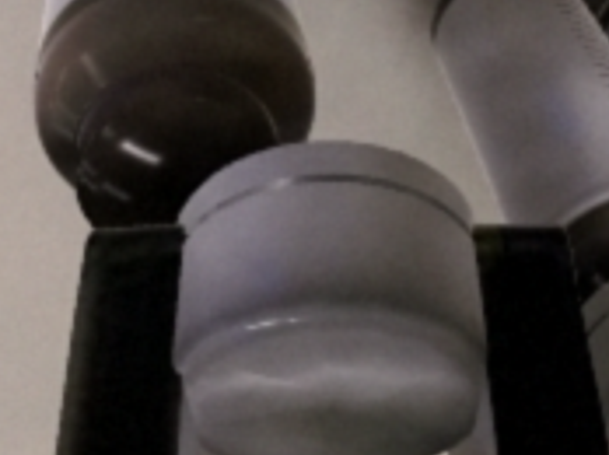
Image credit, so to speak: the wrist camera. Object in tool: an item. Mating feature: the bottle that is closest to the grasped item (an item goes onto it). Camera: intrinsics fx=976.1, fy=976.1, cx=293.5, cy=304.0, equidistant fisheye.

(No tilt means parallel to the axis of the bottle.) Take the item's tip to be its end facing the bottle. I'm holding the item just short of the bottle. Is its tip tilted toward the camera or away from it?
Toward the camera.

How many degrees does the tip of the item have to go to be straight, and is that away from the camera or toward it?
3°, away from the camera

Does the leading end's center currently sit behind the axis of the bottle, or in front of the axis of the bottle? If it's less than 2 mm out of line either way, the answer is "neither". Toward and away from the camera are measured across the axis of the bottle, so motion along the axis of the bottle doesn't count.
neither

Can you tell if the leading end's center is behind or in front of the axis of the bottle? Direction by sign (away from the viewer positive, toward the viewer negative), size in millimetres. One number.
-0.5

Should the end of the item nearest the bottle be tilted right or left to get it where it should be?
left
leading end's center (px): [325, 246]
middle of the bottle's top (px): [179, 188]
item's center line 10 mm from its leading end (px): [329, 364]
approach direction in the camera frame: [-0.12, -0.75, 0.65]
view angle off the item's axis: 50°

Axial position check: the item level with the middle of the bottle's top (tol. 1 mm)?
no
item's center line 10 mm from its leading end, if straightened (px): [348, 358]
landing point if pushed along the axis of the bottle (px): [309, 166]
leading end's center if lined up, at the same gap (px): [184, 269]
